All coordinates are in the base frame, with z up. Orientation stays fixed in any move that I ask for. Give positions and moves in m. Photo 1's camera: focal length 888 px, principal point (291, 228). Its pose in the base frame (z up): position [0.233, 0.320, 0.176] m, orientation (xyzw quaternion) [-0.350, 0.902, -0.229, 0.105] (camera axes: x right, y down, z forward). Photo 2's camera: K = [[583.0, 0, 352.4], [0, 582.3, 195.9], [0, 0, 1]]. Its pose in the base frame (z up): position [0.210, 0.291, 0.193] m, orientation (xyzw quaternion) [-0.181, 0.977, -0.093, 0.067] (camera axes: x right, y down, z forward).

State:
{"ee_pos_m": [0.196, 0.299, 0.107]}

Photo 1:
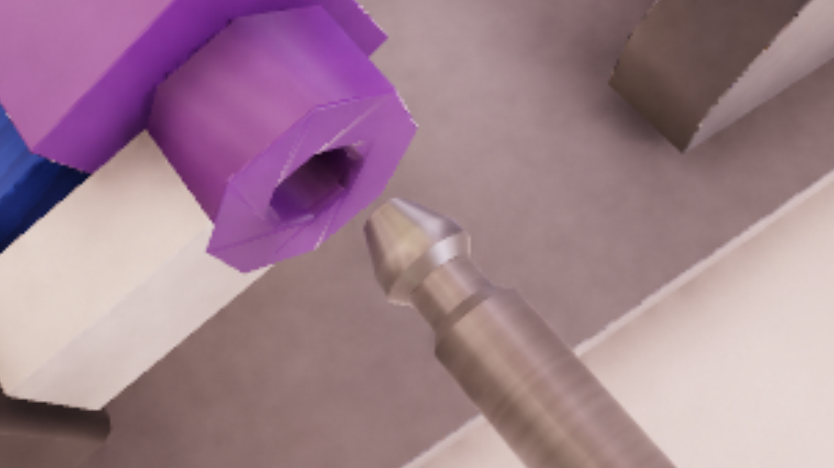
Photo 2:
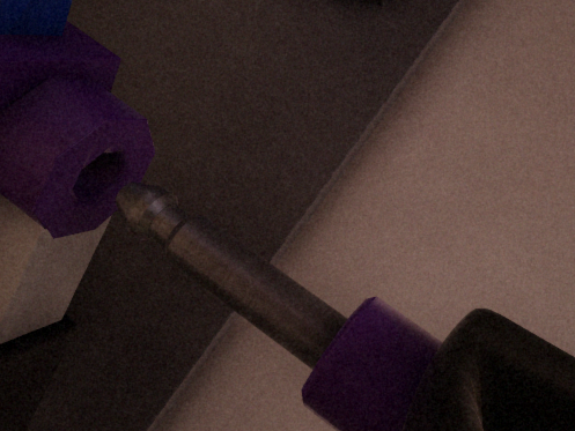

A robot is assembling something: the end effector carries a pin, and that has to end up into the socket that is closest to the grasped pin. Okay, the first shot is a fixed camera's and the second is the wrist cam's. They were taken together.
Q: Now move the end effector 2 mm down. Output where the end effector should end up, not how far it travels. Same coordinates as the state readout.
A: [0.196, 0.299, 0.105]

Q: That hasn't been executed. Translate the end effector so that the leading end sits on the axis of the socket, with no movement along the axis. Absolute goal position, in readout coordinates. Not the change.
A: [0.196, 0.300, 0.101]
